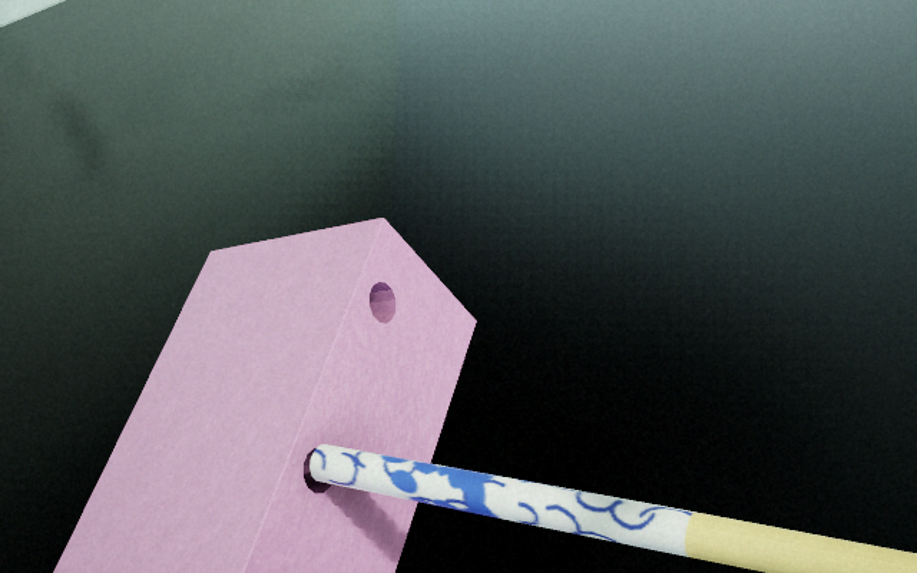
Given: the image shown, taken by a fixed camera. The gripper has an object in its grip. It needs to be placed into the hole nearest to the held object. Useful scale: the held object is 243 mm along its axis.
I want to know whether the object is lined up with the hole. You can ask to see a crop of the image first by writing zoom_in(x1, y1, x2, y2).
zoom_in(240, 350, 430, 540)
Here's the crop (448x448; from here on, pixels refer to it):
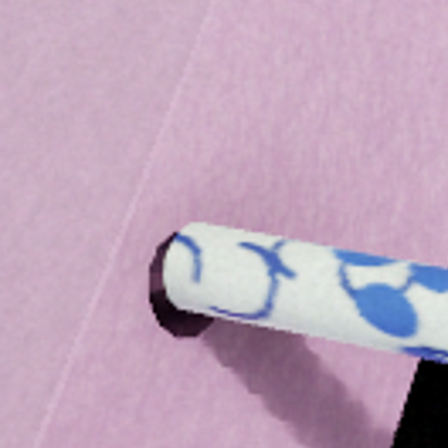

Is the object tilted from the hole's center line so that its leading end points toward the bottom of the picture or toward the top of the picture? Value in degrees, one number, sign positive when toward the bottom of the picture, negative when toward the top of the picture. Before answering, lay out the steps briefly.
Leading end at (183, 264)
20 mm back along its center line: (390, 304)
If it were straight, that would be at (375, 255)
The difference has a component of 49.2 px toward the bottom of the picture
At about 12.99 px/mm, that's 49.2 / 12.99 = 3.8 mm
Its back end leans asin(3.8 / 20) = 11° that way, so its leading end points toward the top of the picture
Final answer: -11

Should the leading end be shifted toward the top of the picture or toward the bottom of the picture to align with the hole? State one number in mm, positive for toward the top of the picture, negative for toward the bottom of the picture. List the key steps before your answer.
Leading end at (183, 264), hole at (185, 284)
Gap along the axis ≈ 0.7 mm
Pushed straight in, it lands at (177, 264)
Its miss has a component of 20.4 px toward the top of the picture
Scale that way ≈ 12.34 px/mm
Offset = 20.4 / 12.34 = 1.7 mm
Final answer: -1.7

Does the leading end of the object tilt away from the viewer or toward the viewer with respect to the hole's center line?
toward

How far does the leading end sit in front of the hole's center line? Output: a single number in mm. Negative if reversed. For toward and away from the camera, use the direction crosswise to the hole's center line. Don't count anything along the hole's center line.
0.9

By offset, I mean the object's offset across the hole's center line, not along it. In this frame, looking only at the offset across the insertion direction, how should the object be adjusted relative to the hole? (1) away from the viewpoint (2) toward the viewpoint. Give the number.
1
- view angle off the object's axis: 54°
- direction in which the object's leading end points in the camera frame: [-0.86, -0.08, 0.50]
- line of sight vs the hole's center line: 47°
